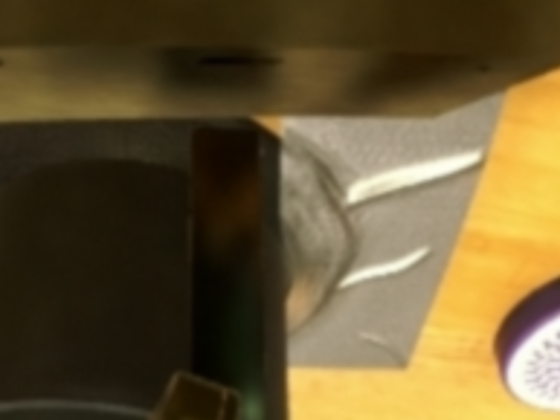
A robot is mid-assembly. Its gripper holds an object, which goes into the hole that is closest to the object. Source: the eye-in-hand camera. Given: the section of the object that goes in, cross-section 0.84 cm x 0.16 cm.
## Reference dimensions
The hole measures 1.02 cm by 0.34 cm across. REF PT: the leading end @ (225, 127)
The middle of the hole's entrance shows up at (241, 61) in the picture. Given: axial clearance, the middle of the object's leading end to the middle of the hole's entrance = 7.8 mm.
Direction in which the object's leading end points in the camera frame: [-0.03, -0.99, 0.13]
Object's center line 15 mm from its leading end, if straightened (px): (232, 256)
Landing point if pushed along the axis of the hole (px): (222, 62)
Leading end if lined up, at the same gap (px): (244, 126)

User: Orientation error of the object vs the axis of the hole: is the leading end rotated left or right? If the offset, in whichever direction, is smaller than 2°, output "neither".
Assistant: neither

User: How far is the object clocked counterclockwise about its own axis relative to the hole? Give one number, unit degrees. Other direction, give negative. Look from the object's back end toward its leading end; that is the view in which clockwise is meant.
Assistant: +1

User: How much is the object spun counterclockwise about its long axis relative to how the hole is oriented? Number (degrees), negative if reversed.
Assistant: +1

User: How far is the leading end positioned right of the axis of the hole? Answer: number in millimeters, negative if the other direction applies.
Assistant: -2

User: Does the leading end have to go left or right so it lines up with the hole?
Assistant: Right
